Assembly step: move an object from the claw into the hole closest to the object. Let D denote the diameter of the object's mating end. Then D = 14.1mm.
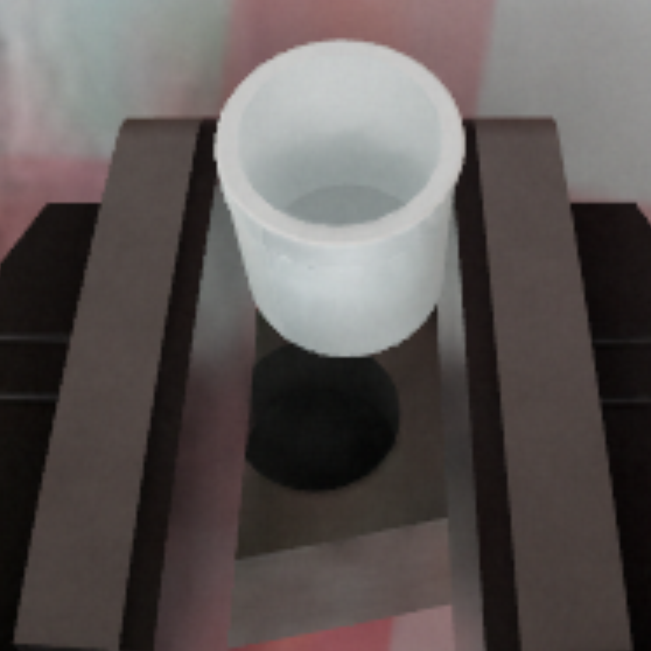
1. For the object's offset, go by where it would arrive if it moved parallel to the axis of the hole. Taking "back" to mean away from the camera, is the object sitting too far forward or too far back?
too far forward
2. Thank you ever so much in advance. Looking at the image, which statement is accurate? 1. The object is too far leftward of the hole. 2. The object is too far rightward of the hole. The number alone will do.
2
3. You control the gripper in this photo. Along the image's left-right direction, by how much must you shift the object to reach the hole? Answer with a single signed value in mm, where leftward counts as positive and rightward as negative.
+4 mm
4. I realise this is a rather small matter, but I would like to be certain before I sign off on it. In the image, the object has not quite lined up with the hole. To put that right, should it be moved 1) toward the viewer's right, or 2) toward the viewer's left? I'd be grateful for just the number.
2
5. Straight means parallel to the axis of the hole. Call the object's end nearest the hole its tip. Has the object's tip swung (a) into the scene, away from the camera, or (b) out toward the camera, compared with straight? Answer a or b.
a
